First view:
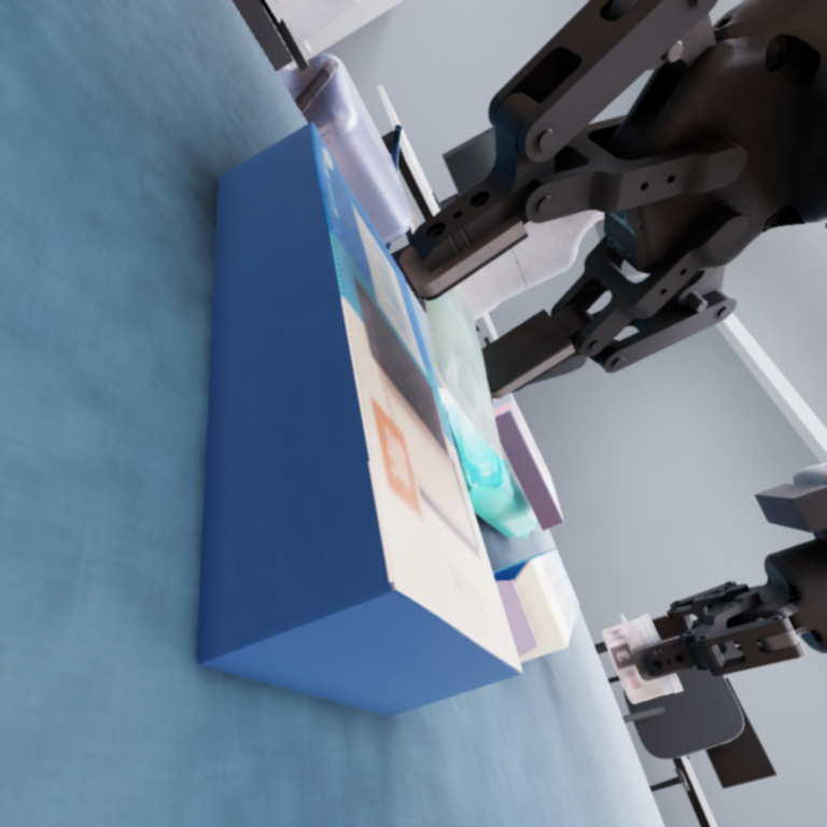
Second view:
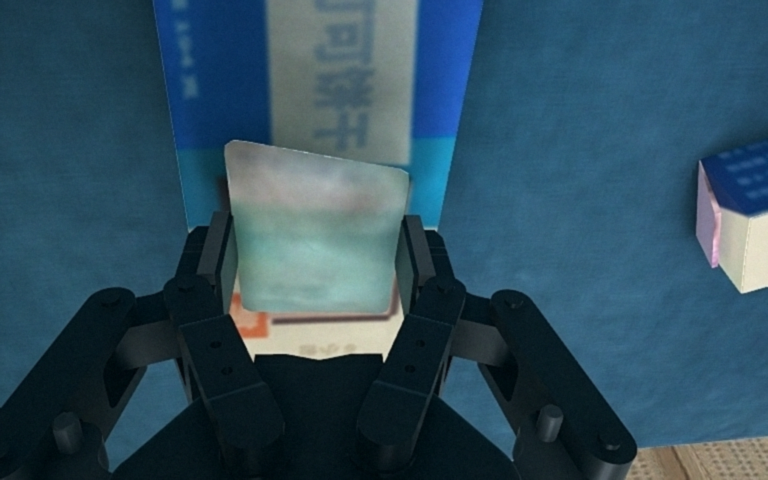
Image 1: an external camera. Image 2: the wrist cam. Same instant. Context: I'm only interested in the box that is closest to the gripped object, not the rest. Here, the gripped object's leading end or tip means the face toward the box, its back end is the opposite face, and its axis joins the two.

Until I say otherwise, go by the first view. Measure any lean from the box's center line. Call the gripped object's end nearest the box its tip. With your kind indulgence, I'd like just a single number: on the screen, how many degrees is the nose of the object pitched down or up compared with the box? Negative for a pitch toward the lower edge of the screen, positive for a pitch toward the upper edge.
+2°
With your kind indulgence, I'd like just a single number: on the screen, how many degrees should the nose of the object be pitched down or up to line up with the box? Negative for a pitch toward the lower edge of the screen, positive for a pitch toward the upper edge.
-2°
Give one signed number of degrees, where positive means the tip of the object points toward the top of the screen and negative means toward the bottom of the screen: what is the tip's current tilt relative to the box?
2
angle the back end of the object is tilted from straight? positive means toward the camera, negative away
+7°
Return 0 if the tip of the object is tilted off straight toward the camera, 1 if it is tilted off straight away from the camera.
1
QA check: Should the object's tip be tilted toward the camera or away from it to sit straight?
The tip should be tilted 7° toward the camera.
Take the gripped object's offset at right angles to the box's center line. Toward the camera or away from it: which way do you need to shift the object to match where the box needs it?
Away
